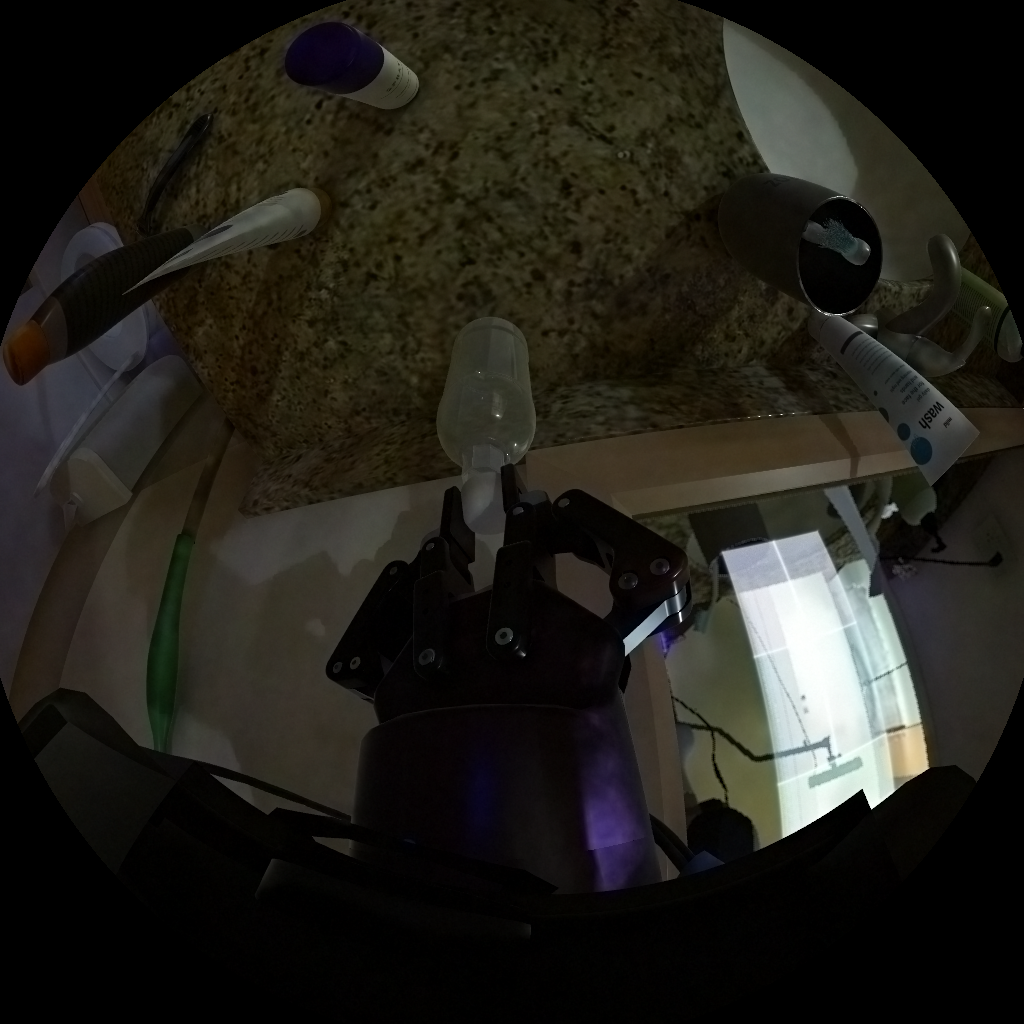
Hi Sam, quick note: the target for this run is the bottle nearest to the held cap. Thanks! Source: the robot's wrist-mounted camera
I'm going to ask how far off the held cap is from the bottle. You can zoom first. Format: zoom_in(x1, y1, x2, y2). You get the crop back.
zoom_in(450, 440, 550, 540)
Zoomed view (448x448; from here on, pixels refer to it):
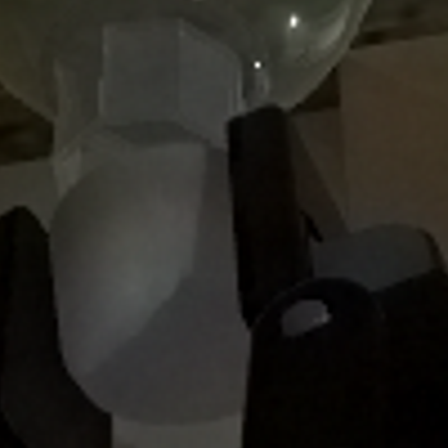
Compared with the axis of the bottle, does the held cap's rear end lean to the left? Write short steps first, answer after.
Leading end at (169, 229)
10 mm back along its center line: (179, 295)
If it were straight, that would be at (167, 295)
The difference has a component of 12.2 px to the right
At about 9.01 px/mm, that's 12.2 / 9.01 = 1.4 mm
Its rear end leans asin(1.4 / 10) = 8° that way, so its leading end points to the left
Answer: no
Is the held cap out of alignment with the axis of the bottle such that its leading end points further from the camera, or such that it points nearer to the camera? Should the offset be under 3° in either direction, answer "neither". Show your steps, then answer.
If it were straight, the held cap would be seen about 48° from end-on
It's seen about 48° from end-on
Its rear end leans 48 - 48 = 0°
Answer: neither
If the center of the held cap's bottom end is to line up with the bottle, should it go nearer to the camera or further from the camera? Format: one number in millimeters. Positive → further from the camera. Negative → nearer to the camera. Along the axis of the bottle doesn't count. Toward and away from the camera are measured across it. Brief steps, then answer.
Leading end at (169, 229), bottle at (149, 180)
Gap along the axis ≈ 2.6 mm
Pushed straight on, it lands at (170, 212)
Its miss has a component of 31.1 px further from the camera
Scale that way ≈ 6.0 px/mm
Offset = 31.1 / 6.0 = 5.2 mm
Answer: -5.2
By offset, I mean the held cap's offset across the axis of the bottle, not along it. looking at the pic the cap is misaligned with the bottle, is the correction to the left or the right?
to the left
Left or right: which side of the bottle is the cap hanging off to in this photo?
right
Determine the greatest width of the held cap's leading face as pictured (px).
242
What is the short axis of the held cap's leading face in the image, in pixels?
161
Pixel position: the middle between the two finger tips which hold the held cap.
(163, 221)
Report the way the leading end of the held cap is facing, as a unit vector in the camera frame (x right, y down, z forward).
[-0.15, -0.77, 0.61]
